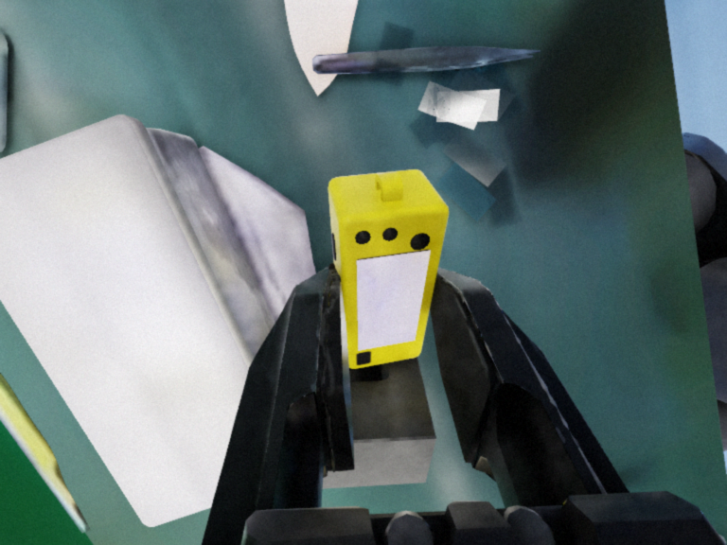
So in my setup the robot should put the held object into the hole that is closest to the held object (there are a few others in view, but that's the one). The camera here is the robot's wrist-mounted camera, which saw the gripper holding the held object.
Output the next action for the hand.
Swing the held object's tail end 7° further from the camera, pivoting on its leading end. Roll it 9° clockwise, as seen from its tail end. Shift the held object 11.0 mm to the left. Then guide it straight in.
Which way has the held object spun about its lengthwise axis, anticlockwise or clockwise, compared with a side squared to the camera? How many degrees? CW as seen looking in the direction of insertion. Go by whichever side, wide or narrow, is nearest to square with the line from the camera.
Anticlockwise, 16°
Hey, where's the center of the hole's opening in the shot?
(348, 355)
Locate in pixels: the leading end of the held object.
(378, 341)
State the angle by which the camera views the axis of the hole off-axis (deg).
40°
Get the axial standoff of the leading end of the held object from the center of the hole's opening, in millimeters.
8.4 mm
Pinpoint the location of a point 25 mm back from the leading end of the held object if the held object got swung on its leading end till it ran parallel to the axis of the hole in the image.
(380, 287)
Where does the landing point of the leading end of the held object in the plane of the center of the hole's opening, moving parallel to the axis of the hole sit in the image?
(377, 356)
